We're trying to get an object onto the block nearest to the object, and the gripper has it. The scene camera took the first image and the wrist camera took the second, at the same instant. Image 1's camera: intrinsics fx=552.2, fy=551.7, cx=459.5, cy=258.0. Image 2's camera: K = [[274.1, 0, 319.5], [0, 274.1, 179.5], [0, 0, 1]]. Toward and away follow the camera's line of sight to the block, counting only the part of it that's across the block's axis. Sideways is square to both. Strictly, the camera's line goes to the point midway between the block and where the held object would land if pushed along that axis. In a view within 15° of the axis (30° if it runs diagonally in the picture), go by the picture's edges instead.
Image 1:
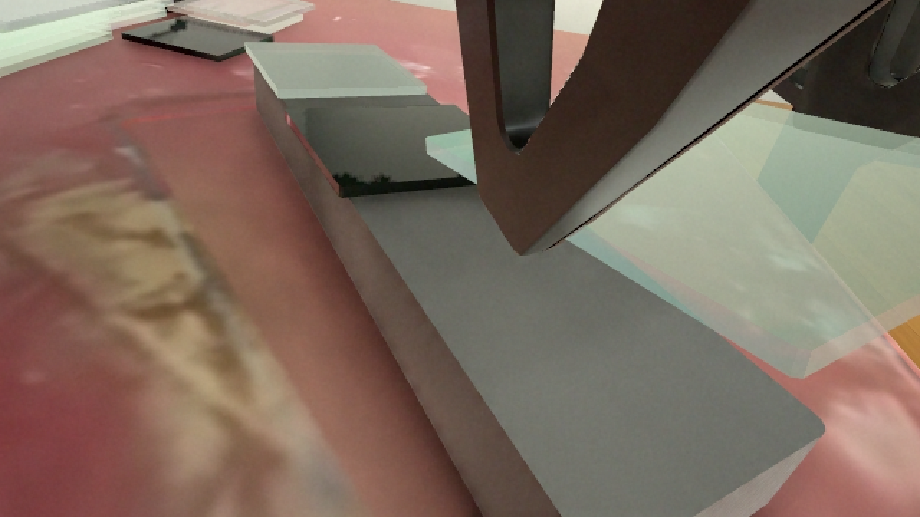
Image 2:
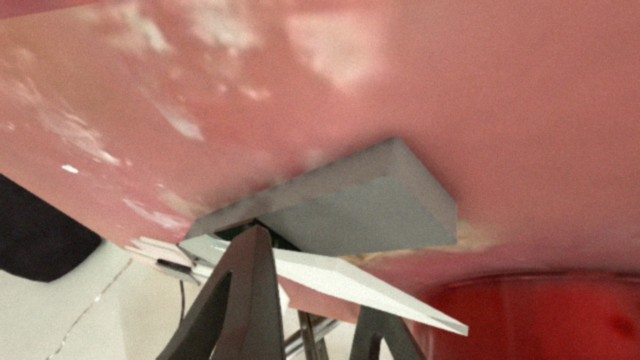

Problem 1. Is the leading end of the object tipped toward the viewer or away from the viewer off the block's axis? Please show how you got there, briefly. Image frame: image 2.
If it were straight, the object would be seen about 72° from end-on
It's seen about 84° from end-on
Its tail end leans 84 - 72 = 12° away from the viewer, so its leading end points toward the viewer
Answer: toward

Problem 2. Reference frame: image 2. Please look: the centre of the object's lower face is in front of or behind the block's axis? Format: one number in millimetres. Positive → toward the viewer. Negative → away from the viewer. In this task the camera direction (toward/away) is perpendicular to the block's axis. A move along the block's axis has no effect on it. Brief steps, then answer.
Image 2: leading end at (329, 279), block at (342, 228)
Image 1: leading end at (716, 174), block at (550, 295)
Let g be the gap along the axis, d the offset away from image 2's camera, and s the offset to the right in image 2
s ≈ -0.3 mm
In image 2 it looks 19.5 mm out along the axis: 0.88 g + 0.47 d = 19.5
In image 1 it looks 19.3 mm across the axis (right is positive): -1.0 d = 19.3
Solving: g = 32.5 mm, d = -19.3 mm
Answer: +19.3

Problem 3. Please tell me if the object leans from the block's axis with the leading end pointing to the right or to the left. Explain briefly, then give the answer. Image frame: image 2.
Leading end at (329, 279)
10 mm back along its center line: (321, 306)
If it were straight, that would be at (322, 306)
The difference has a component of 1.3 px to the left
At about 2.79 px/mm, that's 1.3 / 2.79 = 0.5 mm
Its tail end leans asin(0.5 / 10) = 3° that way, so its leading end points to the right
Answer: right
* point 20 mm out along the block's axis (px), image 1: (577, 208)
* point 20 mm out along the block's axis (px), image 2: (333, 266)
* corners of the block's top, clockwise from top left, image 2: (253, 217), (396, 171), (459, 244), (314, 259)
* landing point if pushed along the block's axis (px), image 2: (347, 209)
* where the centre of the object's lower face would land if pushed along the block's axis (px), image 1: (648, 325)
